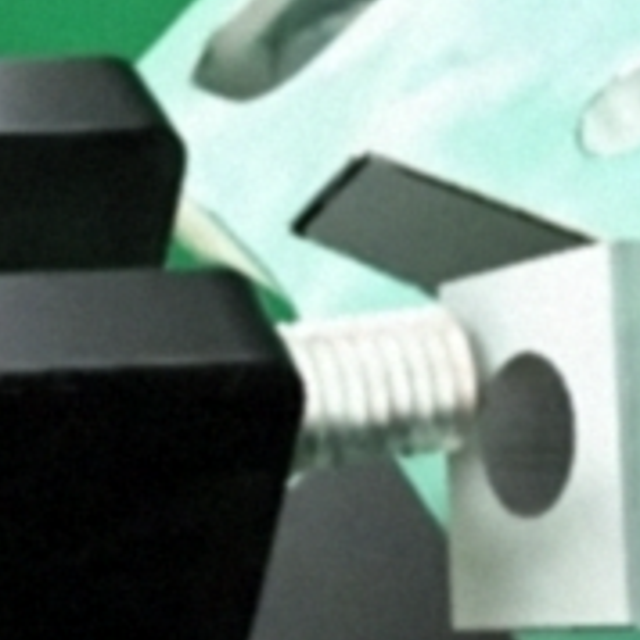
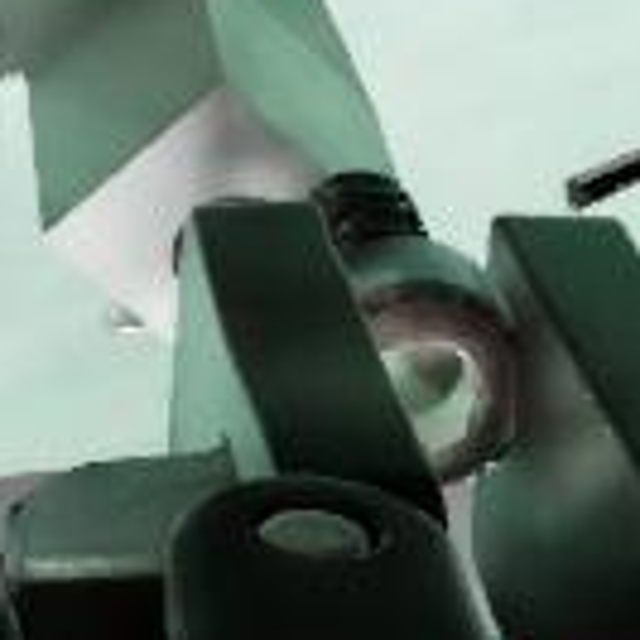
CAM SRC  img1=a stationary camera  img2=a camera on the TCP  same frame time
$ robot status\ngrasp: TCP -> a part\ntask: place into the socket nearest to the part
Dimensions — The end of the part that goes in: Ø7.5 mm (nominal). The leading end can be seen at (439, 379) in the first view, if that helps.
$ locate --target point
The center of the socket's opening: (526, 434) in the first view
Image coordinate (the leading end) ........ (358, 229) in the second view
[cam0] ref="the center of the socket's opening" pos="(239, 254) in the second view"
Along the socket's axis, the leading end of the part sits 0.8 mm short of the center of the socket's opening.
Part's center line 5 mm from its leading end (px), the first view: (353, 390)
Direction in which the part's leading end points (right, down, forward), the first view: [0.92, -0.08, 0.39]
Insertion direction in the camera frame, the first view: [0.89, 0.07, 0.46]
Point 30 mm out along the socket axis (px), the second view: (305, 560)
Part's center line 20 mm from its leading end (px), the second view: (409, 364)
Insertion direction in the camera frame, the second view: [0.00, -0.38, 0.92]
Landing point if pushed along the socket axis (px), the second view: (356, 222)
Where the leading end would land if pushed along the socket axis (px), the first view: (452, 379)
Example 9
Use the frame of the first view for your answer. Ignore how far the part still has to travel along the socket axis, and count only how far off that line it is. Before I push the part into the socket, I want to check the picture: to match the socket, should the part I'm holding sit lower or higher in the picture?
lower
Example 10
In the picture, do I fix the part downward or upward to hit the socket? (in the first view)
Fix it downward in the picture.
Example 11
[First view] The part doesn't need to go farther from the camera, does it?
No, it doesn't.
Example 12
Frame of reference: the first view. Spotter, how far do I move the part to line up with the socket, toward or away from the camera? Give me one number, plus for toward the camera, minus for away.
+6.9 mm
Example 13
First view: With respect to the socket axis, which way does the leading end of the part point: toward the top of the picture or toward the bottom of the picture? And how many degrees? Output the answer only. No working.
Up, 8 degrees
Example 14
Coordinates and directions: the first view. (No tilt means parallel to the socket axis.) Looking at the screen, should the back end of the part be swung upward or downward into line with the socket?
upward
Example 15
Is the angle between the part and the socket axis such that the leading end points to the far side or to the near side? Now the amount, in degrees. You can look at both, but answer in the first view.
Near side, 5 degrees
